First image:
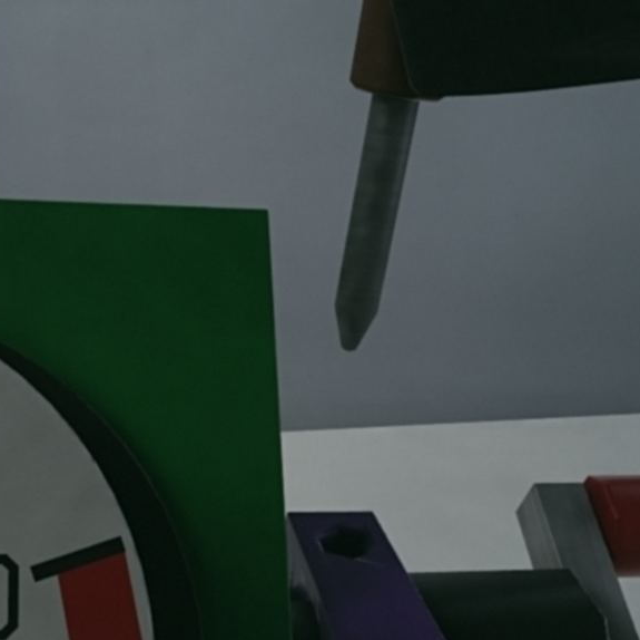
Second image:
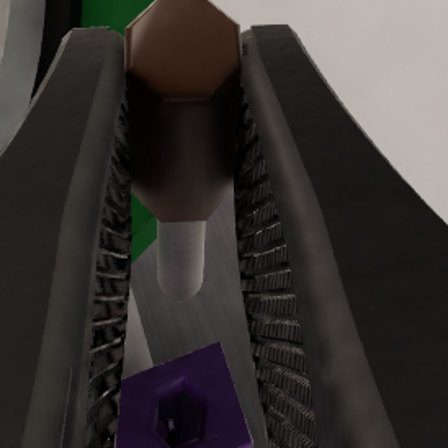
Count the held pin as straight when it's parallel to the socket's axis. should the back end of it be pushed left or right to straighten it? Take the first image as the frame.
left

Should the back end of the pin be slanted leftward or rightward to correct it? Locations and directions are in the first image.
It should be slanted leftward.

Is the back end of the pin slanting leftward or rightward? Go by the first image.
It slants rightward.

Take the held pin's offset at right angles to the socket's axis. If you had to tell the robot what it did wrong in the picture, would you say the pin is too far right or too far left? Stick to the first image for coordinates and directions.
I'd say it's too far left.
